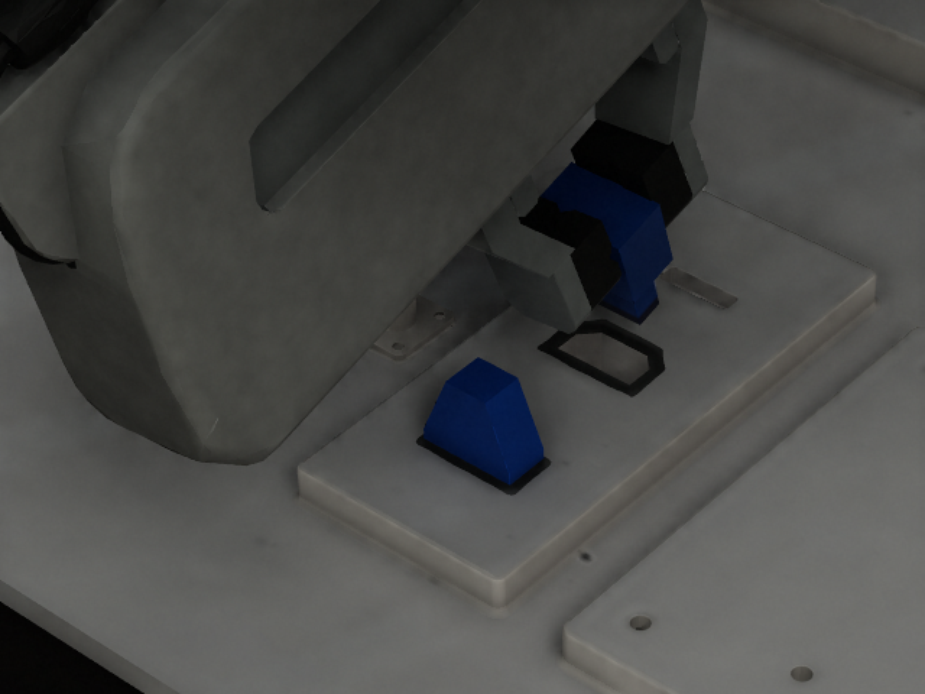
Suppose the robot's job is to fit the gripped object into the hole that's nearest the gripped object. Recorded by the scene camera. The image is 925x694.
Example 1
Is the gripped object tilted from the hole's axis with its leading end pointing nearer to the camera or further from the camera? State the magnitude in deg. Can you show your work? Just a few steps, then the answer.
If it were straight, the gripped object would be seen about 52° from end-on
It's seen about 40° from end-on
Its rear end leans 52 - 40 = 12° nearer to the camera, so its leading end points further from the camera
=> 12° further
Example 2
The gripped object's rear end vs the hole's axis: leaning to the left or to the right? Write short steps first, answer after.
Leading end at (619, 293)
20 mm back along its center line: (600, 225)
If it were straight, that would be at (619, 208)
The difference has a component of 18.6 px to the left
At about 5.42 px/mm, that's 18.6 / 5.42 = 3.4 mm
Its rear end leans asin(3.4 / 20) = 10° that way, so its leading end points to the right
=> left
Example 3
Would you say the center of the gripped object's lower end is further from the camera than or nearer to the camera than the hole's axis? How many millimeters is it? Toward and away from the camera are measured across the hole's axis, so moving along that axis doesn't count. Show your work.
Leading end at (619, 293), hole at (608, 353)
Gap along the axis ≈ 15.8 mm
Pushed straight in, it lands at (618, 358)
Its miss has a component of 4.7 px nearer to the camera
Scale that way ≈ 3.28 px/mm
Offset = 4.7 / 3.28 = 1.4 mm
=> 1.4 mm nearer
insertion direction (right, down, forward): [0.03, 0.78, 0.63]
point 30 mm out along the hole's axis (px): (608, 228)
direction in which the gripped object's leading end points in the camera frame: [0.21, 0.61, 0.77]
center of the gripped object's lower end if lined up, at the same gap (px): (608, 288)
